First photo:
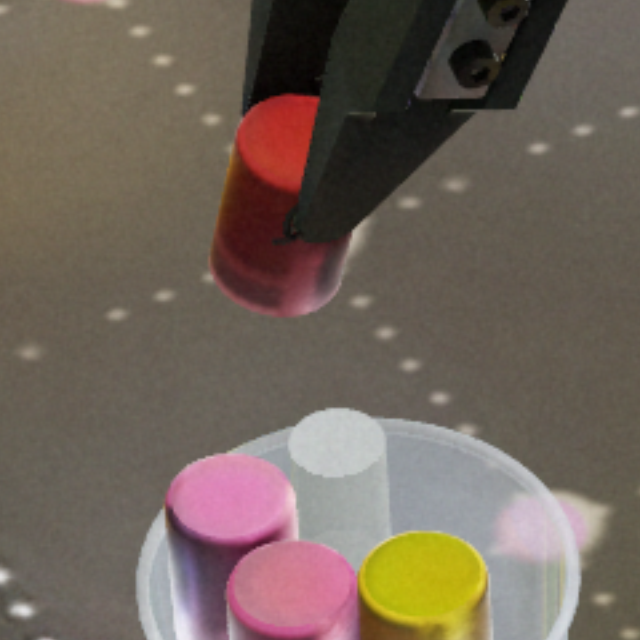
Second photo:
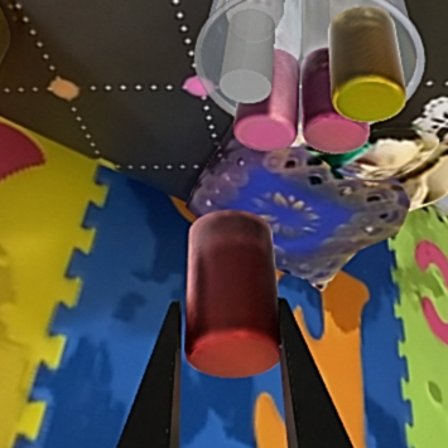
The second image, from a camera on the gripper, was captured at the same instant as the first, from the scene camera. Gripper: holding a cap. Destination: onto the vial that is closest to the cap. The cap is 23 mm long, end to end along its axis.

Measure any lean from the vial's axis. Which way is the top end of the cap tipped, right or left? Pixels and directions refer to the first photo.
It's tipped right.

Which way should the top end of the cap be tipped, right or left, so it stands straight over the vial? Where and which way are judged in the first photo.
It should be tipped left.

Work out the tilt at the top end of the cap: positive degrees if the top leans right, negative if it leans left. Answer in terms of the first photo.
+11.3°

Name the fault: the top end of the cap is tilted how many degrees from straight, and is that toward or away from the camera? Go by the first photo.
4.6 degrees toward the camera

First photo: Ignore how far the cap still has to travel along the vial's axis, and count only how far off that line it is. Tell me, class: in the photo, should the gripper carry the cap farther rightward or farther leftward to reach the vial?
It should carry it farther rightward.

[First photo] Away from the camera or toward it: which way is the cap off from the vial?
toward

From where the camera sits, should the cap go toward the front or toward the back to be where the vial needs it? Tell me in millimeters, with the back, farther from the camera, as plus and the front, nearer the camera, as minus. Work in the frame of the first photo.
+1.9 mm
